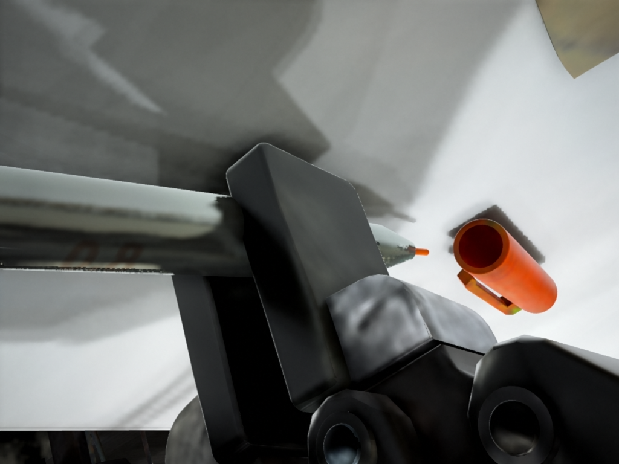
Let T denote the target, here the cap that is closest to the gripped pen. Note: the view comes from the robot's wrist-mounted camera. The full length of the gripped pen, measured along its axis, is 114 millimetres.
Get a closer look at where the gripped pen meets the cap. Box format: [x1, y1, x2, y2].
[360, 170, 540, 350]
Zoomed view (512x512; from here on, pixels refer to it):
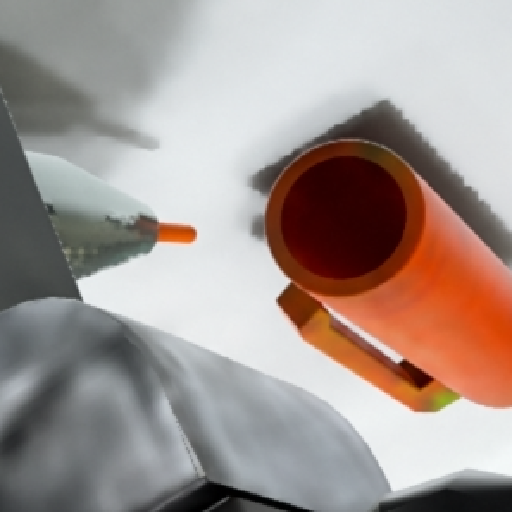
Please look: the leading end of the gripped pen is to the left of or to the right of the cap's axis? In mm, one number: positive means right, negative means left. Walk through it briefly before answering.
Leading end at (188,234), cap at (342,217)
Gap along the axis ≈ 14.9 mm
Pushed straight in, it lands at (252,276)
Its miss has a component of 93.7 px left
Scale that way ≈ 12.98 px/mm
Offset = 93.7 / 12.98 = 7.2 mm
=> -7.2
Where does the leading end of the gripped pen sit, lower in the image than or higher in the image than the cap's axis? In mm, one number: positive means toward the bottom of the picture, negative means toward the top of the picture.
+3.8
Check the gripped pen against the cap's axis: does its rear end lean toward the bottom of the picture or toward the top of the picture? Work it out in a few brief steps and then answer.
Leading end at (188,234)
10 mm back along its center line: (118,228)
If it were straight, that would be at (138,201)
The difference has a component of 23.4 px toward the bottom of the picture
At about 14.51 px/mm, that's 23.4 / 14.51 = 1.6 mm
Its rear end leans asin(1.6 / 10) = 9° that way, so its leading end points toward the top of the picture
=> Down
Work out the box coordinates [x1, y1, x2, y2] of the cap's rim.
[280, 156, 406, 279]
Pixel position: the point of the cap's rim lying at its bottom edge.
(346,279)
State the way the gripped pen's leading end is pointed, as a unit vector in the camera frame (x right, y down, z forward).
[0.59, 0.06, 0.80]
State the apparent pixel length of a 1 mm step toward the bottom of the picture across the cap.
12.8
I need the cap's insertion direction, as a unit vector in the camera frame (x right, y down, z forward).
[0.47, 0.24, 0.85]
